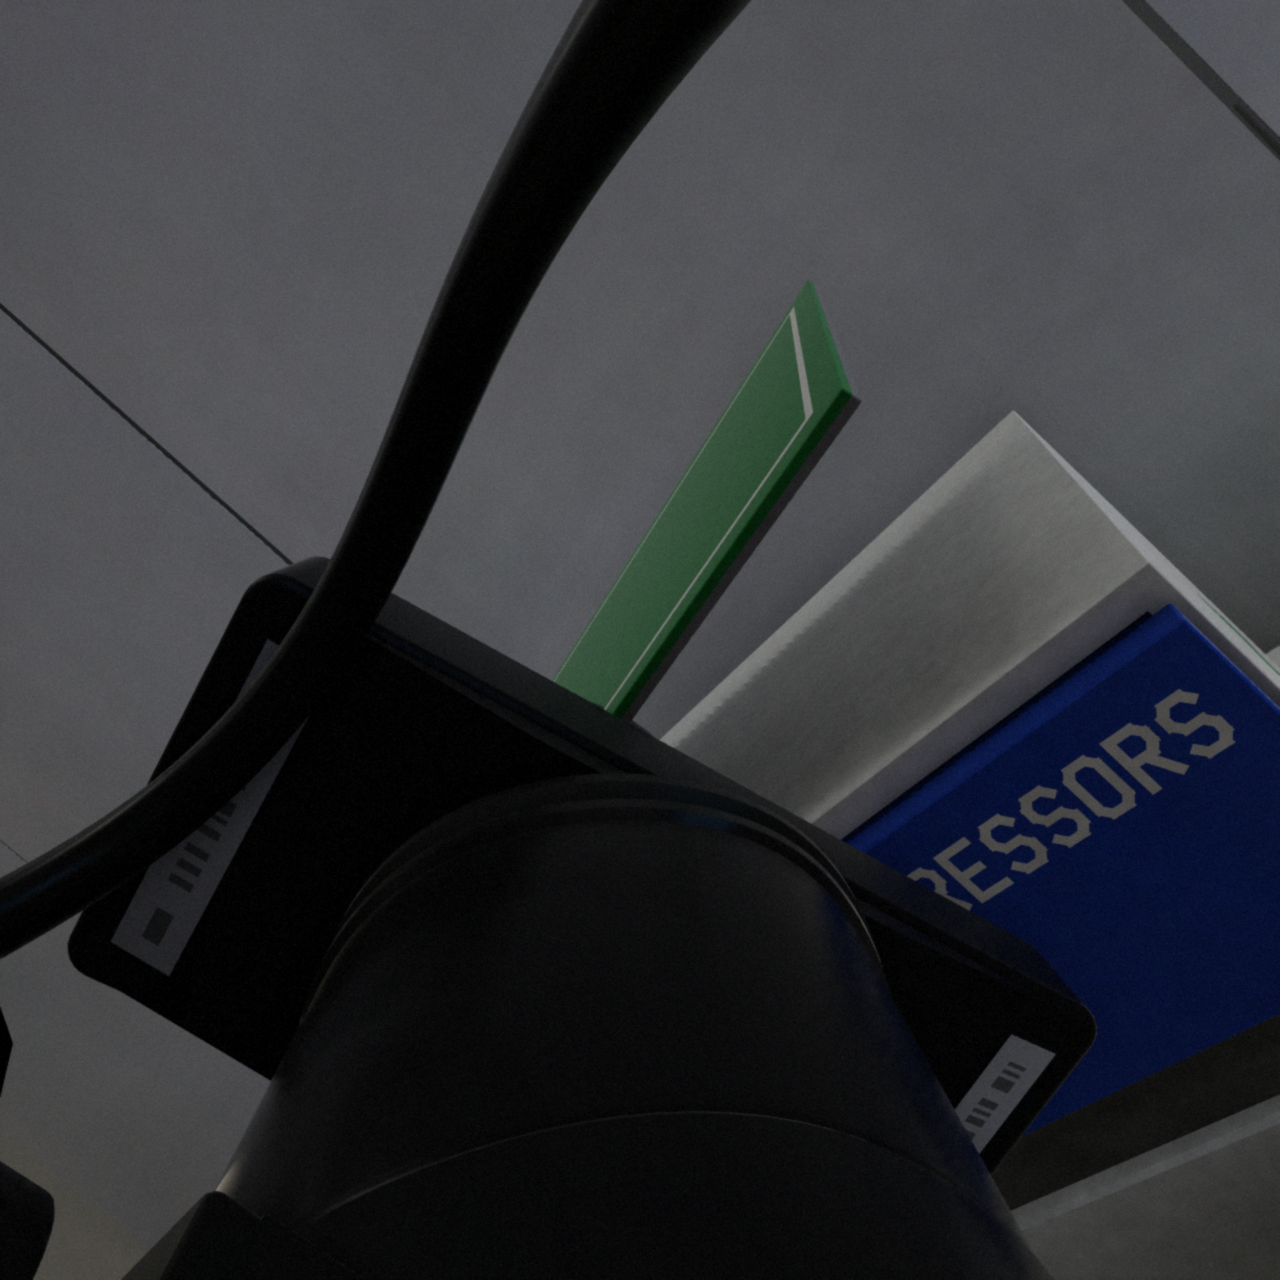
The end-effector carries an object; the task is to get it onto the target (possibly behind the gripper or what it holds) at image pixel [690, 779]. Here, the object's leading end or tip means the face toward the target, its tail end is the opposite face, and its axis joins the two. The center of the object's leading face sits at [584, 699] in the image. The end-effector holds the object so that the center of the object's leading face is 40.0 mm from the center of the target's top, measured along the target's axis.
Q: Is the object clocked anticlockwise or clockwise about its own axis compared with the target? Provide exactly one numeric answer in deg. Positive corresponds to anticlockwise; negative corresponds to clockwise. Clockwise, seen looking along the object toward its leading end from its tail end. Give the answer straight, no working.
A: -1.1

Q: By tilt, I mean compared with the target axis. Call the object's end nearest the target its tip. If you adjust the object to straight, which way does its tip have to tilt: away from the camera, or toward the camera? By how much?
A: Toward the camera, 4.4 degrees

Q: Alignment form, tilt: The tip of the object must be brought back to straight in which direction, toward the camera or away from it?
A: The tip must be brought back 4.4° toward the camera.

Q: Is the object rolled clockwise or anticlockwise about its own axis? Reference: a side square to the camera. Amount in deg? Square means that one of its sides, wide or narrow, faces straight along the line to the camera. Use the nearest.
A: 34.2° clockwise

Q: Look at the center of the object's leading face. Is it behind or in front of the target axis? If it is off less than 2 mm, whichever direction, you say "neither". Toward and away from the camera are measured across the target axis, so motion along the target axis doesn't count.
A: in front

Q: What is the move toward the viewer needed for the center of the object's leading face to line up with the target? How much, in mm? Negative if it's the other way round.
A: -11

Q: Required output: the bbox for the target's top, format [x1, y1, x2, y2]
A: [324, 408, 1152, 1198]

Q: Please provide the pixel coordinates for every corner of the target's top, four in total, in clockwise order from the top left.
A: [540, 850], [1014, 408], [1152, 559], [324, 1198]

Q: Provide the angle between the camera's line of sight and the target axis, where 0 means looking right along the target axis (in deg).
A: 77.9

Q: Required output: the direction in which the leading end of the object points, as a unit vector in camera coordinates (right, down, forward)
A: [0.86, 0.49, 0.15]

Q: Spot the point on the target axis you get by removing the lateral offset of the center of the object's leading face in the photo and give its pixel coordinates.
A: [591, 689]

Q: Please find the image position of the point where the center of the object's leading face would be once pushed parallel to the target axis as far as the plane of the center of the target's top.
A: [689, 792]
